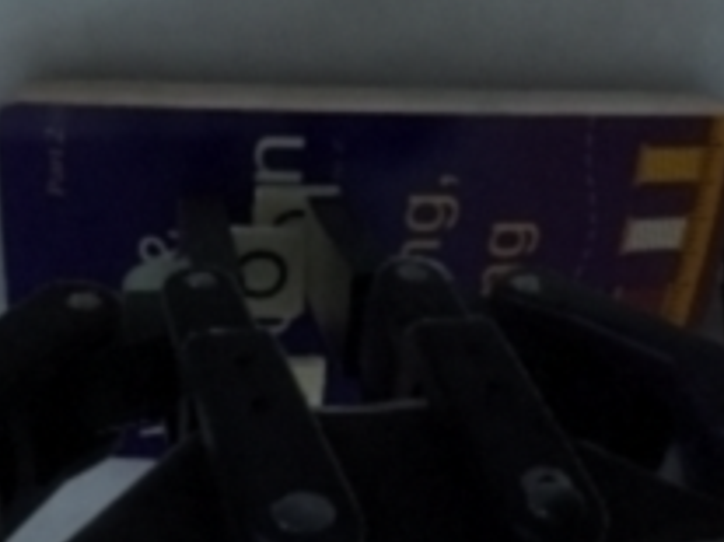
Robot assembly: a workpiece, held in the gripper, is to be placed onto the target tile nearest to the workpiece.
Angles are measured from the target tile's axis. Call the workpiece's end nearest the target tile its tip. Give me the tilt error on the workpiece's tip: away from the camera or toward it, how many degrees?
Away from the camera, 15°

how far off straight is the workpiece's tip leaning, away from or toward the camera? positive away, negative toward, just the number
+15°

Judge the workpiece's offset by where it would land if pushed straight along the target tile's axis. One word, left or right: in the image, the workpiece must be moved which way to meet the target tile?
right

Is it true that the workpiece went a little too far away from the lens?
Yes

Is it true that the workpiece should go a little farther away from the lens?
No

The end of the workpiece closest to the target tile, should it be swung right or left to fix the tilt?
It should be swung right.

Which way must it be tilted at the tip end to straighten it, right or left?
right
